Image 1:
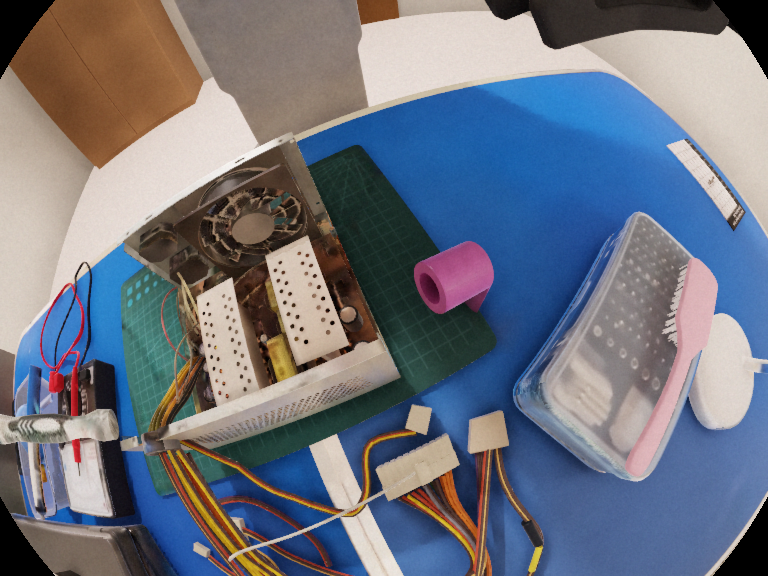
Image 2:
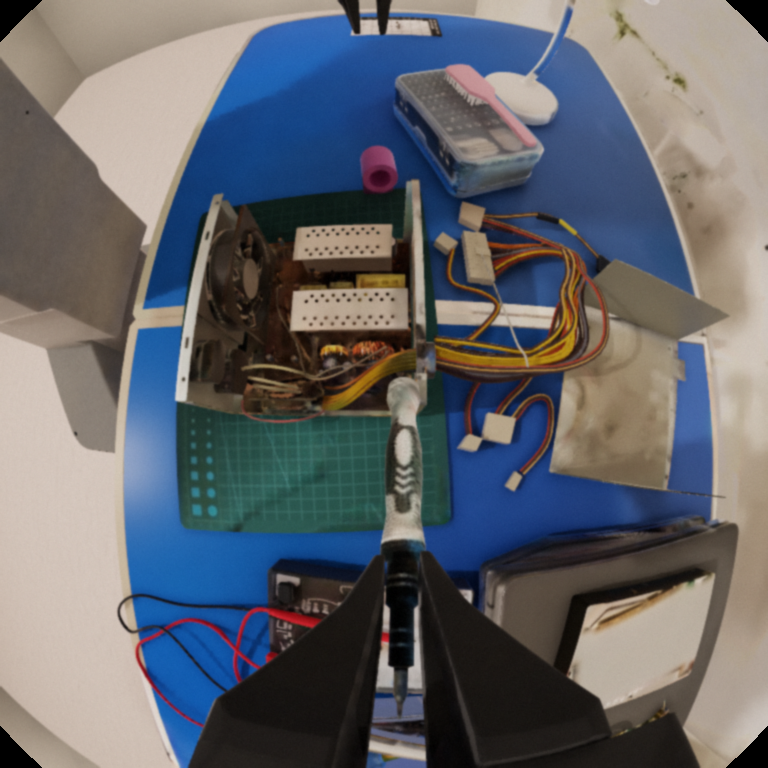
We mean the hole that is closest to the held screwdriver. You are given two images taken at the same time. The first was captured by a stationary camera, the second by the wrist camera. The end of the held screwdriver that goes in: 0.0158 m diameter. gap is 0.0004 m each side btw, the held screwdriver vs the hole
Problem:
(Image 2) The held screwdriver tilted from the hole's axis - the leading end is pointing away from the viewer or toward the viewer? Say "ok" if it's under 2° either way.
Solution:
Away
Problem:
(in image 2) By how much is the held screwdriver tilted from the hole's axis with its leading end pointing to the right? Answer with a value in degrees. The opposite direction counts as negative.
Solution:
+5
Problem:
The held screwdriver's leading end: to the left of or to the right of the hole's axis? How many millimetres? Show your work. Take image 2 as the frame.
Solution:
Leading end at (403, 387), hole at (380, 178)
Gap along the axis ≈ 172.2 mm
Pushed straight in, it lands at (374, 177)
Its miss has a component of 5.2 px to the left
Scale that way ≈ 1.31 px/mm
Offset = 5.2 / 1.31 = 4.0 mm
So: 4.0 mm left
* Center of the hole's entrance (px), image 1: (429, 288)
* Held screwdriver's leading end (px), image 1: (114, 424)
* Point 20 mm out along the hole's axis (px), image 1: (393, 306)
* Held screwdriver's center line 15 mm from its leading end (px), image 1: (90, 426)
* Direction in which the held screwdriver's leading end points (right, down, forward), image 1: [0.81, -0.08, 0.58]
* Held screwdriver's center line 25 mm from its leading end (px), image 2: (403, 427)
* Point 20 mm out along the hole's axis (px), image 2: (382, 193)
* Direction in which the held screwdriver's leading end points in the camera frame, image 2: [0.04, -0.70, 0.72]
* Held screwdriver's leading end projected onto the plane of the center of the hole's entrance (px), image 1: (425, 280)
